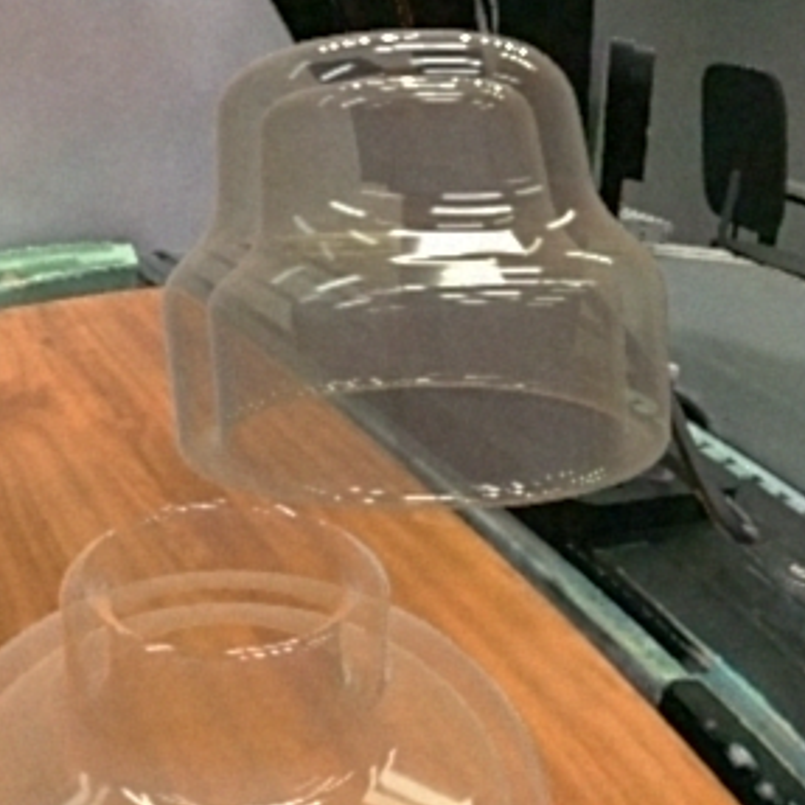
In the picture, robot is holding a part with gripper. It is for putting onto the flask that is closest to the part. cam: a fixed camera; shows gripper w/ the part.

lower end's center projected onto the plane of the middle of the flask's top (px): (406, 592)
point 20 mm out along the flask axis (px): (218, 358)
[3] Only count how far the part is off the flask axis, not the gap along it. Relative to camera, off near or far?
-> Near
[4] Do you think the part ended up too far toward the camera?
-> Yes
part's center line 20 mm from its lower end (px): (403, 181)
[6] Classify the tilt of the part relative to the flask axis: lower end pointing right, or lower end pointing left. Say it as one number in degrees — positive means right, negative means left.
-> 7.3
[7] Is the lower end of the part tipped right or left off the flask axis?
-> right
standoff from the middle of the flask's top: 15.4 mm
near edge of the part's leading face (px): (448, 515)
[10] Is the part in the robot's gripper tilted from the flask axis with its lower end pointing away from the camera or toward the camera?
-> toward
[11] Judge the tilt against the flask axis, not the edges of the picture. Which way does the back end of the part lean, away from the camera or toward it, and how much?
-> Away from the camera, 7.7 degrees.
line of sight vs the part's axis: 74.9 deg
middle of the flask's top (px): (223, 566)
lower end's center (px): (423, 432)
